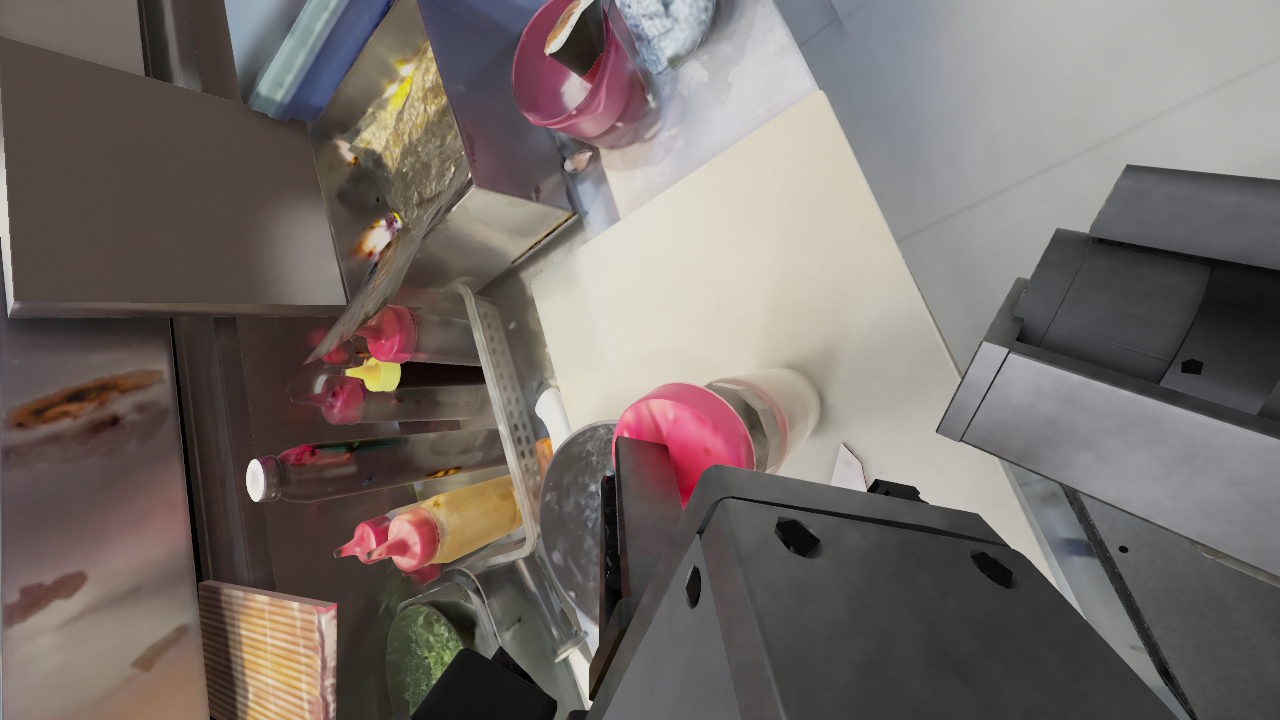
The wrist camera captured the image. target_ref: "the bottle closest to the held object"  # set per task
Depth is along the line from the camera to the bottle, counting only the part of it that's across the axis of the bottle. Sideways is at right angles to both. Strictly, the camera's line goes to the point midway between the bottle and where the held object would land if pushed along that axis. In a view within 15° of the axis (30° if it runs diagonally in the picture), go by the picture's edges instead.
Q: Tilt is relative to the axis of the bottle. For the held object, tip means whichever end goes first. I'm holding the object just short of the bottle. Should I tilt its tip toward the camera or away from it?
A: Away from the camera.

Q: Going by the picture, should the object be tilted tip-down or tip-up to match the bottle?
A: tip-down
